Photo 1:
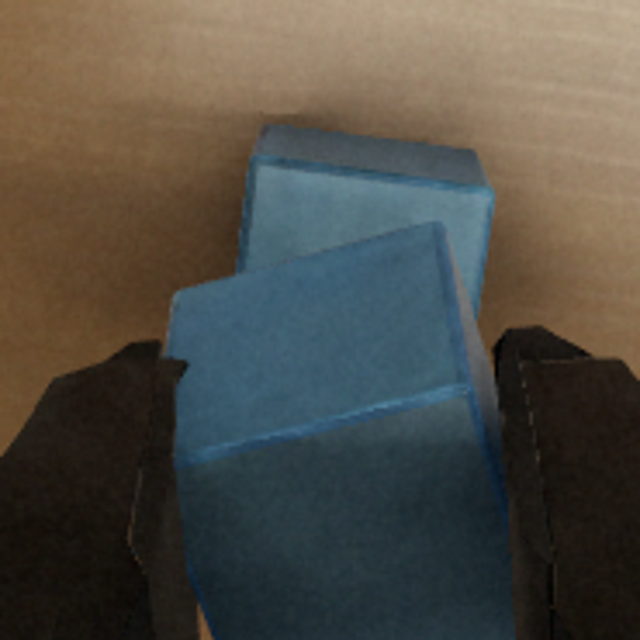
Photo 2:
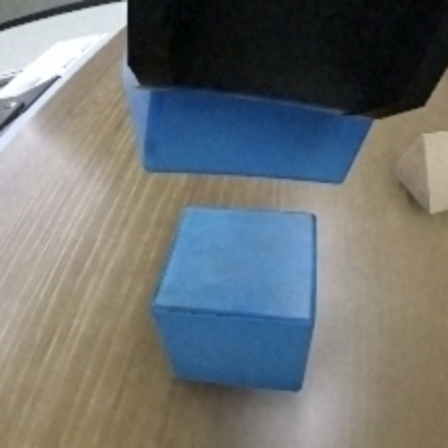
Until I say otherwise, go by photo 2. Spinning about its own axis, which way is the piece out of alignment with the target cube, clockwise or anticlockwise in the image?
It's out anticlockwise.
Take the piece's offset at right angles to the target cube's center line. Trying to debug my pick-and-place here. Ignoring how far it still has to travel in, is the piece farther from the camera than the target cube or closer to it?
Closer
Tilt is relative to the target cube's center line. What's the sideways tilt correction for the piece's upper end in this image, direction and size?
Left, 19°
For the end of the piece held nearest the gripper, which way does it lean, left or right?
right
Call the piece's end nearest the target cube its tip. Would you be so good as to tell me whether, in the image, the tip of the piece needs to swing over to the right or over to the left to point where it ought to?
It needs to swing 19° over to the right.
